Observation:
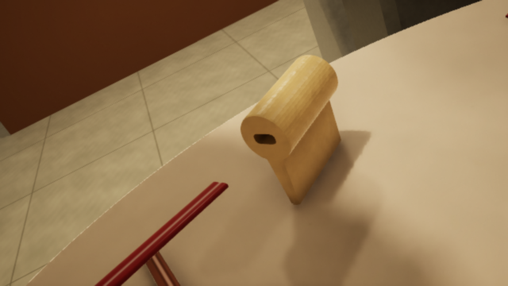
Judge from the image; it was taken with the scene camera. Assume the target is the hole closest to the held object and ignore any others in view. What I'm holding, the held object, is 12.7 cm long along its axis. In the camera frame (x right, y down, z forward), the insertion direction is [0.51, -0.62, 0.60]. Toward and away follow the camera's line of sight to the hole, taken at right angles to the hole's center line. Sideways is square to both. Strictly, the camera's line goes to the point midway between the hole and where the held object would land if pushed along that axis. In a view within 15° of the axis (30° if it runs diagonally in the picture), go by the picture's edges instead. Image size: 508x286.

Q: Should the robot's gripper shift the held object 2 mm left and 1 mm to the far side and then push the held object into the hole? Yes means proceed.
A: No. That move goes the wrong way. Swing the held object's back end 7 degrees right and 5 degrees to the far side, pivoting on its leading end. Move the held object 2 mm right and 1 mm to the far side. Then slide it straight in.

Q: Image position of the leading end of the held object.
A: (220, 184)

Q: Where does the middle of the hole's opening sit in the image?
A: (264, 139)

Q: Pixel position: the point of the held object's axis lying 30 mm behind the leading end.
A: (143, 253)

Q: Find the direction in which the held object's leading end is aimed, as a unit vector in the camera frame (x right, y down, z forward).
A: [0.57, -0.49, 0.66]

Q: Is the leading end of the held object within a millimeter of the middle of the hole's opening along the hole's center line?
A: no

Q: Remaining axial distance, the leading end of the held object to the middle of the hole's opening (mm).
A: 23 mm

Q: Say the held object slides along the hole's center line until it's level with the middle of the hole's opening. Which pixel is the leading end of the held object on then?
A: (261, 134)
